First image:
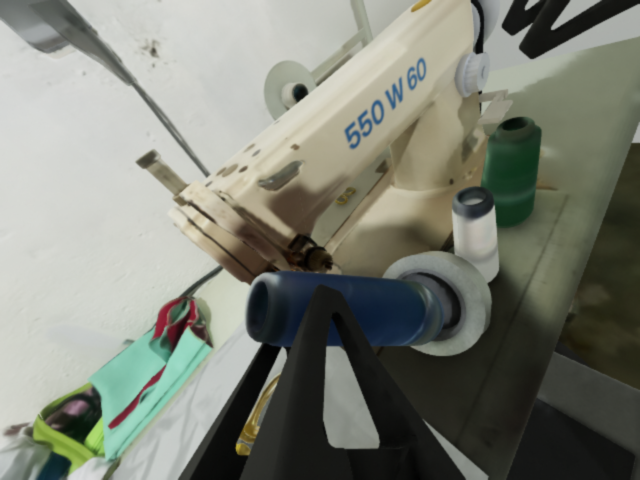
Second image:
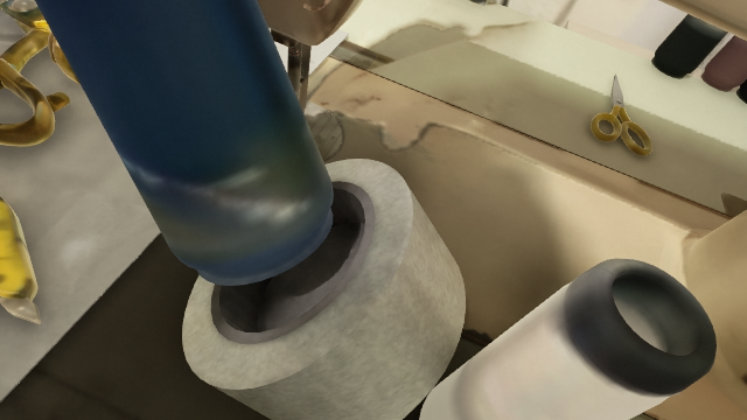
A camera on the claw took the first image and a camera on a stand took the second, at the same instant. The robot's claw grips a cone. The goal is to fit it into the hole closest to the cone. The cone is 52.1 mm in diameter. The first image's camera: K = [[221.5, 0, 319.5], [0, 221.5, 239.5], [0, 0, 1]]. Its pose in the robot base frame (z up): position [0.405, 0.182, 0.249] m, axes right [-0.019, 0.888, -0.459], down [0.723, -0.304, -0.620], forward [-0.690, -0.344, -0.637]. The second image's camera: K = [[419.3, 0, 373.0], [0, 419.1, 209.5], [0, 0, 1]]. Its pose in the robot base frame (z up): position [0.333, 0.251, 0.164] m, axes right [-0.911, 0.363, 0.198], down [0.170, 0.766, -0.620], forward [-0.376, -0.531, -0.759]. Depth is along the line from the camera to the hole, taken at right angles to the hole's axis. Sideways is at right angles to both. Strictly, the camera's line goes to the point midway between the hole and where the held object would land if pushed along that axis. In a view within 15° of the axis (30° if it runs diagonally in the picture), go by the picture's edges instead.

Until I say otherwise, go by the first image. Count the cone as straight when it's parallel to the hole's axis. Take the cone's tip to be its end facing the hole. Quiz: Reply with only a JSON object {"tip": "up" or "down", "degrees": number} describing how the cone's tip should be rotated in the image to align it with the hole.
{"tip": "up", "degrees": 14.2}
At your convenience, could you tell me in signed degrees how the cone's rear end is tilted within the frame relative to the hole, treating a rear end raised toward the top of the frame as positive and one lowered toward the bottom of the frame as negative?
+14.2°
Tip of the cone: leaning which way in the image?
Right
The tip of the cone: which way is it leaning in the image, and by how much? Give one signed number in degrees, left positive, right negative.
-9.9°
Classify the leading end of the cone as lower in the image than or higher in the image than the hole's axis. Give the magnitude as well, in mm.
Lower, 5.7 mm
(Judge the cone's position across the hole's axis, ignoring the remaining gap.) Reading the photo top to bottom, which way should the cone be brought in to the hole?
Toward the top
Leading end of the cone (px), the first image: (416, 311)
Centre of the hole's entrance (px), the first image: (423, 304)
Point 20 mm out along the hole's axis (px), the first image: (415, 310)
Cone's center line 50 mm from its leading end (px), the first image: (381, 310)
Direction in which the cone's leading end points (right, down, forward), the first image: [0.77, 0.21, 0.60]
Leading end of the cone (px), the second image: (265, 234)
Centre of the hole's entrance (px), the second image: (289, 252)
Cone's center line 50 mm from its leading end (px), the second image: (195, 86)
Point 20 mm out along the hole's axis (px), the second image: (249, 212)
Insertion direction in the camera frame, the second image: [0.48, 0.65, 0.59]
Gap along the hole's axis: 7.3 mm
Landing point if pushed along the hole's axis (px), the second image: (278, 247)
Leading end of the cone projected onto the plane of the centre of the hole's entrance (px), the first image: (419, 309)
